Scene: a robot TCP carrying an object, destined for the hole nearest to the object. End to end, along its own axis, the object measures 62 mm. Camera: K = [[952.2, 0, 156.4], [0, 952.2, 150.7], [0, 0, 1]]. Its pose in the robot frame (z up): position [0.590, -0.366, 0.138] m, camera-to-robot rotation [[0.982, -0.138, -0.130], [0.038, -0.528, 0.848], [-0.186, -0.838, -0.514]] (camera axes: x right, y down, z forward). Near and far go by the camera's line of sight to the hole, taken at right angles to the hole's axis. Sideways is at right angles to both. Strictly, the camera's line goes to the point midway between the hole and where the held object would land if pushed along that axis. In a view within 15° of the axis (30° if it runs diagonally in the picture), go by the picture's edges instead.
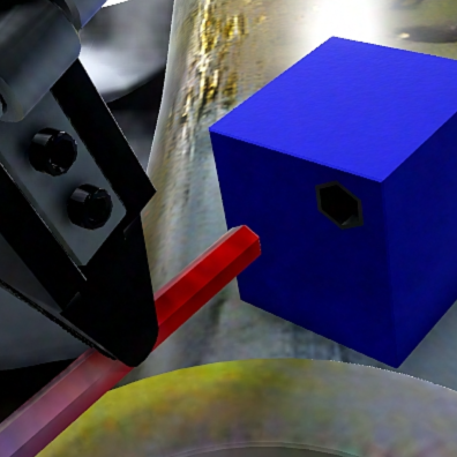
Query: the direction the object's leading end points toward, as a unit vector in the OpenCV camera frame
[0.66, -0.48, 0.58]
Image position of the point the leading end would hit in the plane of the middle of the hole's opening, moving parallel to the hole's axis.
[298, 195]
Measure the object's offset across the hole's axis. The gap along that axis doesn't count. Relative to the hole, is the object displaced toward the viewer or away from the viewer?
Away from the viewer
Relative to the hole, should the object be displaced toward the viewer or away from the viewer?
Toward the viewer
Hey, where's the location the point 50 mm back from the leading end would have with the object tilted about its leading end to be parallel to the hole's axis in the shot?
[40, 421]
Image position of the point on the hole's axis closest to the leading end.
[289, 250]
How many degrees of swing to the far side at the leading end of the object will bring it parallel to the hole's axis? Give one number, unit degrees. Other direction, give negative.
-1.6
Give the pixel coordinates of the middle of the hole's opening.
[339, 205]
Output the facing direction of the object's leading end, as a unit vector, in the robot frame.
[0.64, 0.77, -0.02]
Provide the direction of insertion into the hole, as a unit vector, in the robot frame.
[0.65, 0.76, 0.00]
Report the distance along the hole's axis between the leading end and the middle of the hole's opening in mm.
15 mm
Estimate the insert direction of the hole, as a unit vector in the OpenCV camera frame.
[0.67, -0.49, 0.56]
